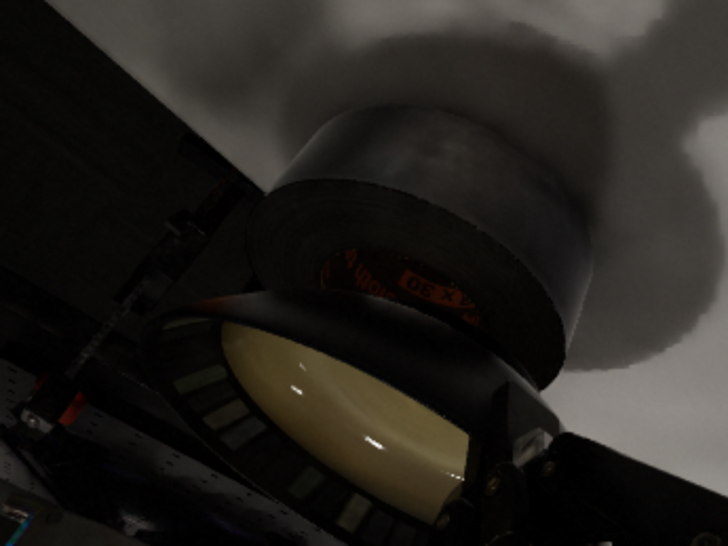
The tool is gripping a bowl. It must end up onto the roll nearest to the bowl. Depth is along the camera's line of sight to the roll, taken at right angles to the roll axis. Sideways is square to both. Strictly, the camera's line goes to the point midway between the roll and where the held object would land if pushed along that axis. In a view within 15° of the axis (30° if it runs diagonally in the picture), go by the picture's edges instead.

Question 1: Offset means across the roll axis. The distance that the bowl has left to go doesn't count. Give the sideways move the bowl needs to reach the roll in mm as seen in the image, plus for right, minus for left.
-28 mm
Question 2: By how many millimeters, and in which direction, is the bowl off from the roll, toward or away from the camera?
13 mm away from the camera
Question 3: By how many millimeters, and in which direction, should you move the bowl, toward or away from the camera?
13 mm toward the camera
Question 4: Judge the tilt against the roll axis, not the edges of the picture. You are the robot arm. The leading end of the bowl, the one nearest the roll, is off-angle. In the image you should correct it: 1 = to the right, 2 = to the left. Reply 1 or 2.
2
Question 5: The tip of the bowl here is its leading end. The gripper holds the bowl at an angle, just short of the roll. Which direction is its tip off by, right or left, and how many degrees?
Right, 7 degrees
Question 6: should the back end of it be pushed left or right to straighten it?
right
